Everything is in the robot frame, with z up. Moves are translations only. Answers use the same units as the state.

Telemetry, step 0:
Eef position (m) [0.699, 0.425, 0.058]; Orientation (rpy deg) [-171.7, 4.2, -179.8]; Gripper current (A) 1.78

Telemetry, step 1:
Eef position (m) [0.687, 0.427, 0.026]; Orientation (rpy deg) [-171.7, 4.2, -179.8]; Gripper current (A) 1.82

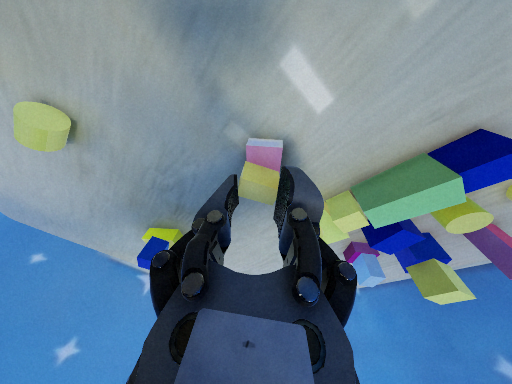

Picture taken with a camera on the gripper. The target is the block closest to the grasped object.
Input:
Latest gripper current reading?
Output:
1.82 A

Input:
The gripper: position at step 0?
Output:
[0.699, 0.425, 0.058]

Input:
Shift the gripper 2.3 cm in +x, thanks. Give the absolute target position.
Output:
[0.710, 0.427, 0.026]
